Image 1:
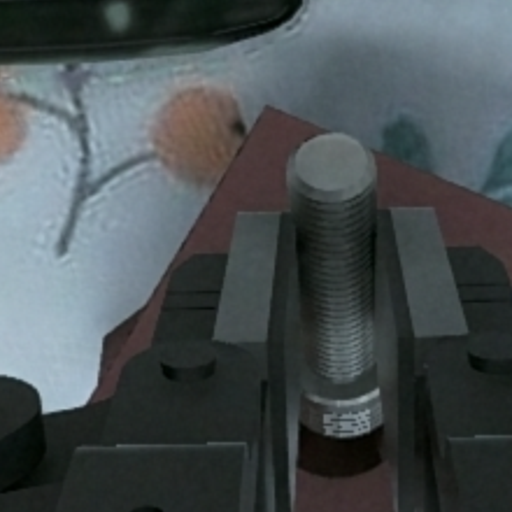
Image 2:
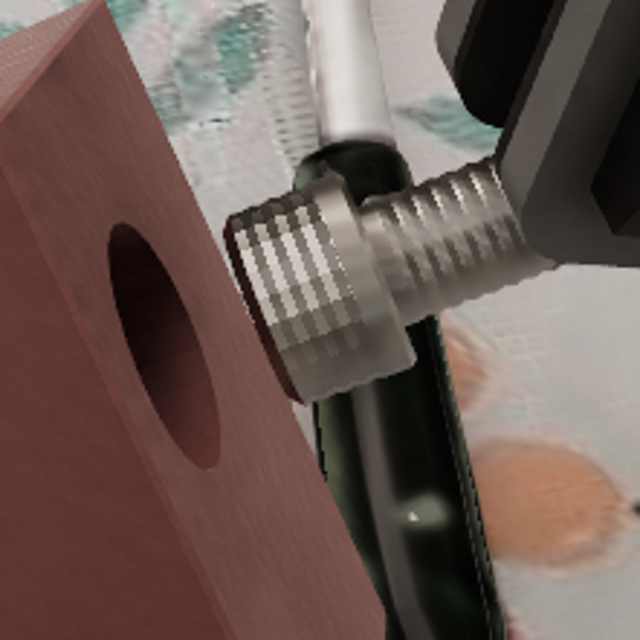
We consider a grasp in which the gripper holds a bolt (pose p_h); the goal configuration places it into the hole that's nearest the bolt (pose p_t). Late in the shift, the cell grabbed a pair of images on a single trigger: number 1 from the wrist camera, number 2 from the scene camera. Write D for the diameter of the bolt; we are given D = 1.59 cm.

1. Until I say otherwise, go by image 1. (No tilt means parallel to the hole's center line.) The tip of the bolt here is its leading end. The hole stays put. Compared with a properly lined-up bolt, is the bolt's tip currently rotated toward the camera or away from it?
The tip is rotated 3° toward the camera.
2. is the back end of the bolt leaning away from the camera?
yes
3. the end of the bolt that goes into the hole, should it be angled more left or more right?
left
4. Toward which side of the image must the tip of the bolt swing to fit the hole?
Left
